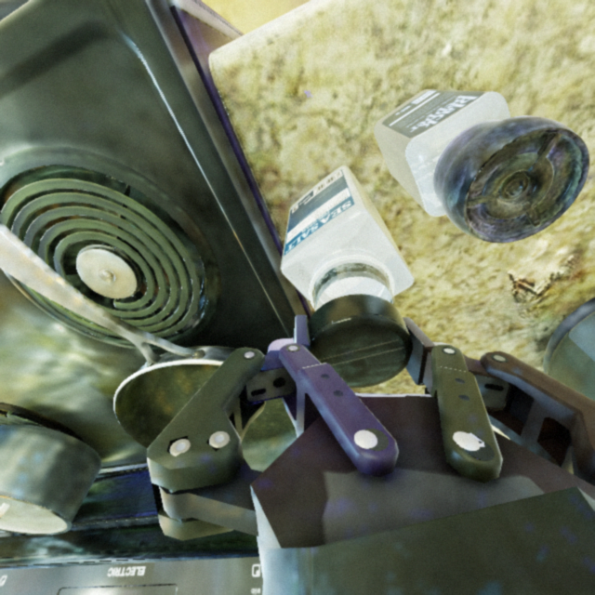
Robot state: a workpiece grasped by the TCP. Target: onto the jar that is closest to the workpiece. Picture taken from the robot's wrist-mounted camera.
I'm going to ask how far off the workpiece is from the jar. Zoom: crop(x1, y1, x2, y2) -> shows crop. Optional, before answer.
crop(270, 210, 440, 380)
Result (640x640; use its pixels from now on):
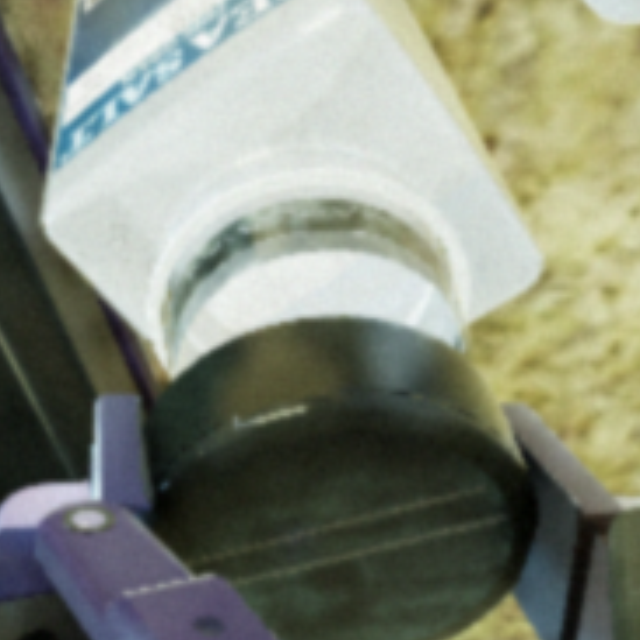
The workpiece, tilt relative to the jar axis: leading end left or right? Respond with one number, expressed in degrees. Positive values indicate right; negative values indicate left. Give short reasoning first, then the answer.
Leading end at [317, 457]
10 mm back along its center line: [326, 505]
If it were straight, that would be at [325, 505]
The difference has a component of 1.0 px right
At about 7.03 px/mm, that's 1.0 / 7.03 = 0.1 mm
Its back end leans asin(0.1 / 10) = 1° that way, so its leading end points left
Answer: -1
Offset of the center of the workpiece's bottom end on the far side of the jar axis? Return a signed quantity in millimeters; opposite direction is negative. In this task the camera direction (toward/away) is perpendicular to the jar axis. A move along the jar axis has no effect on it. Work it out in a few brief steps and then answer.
Leading end at [317, 457], jar at [318, 368]
Gap along the axis ≈ 17.8 mm
Pushed straight on, it lands at [303, 382]
Its miss has a component of 10.8 px away from the camera
Scale that way ≈ 4.66 px/mm
Offset = 10.8 / 4.66 = 2.3 mm
Answer: 2.3
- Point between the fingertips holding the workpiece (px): [304, 447]
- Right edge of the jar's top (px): [472, 341]
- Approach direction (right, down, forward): [0.03, -0.60, 0.80]
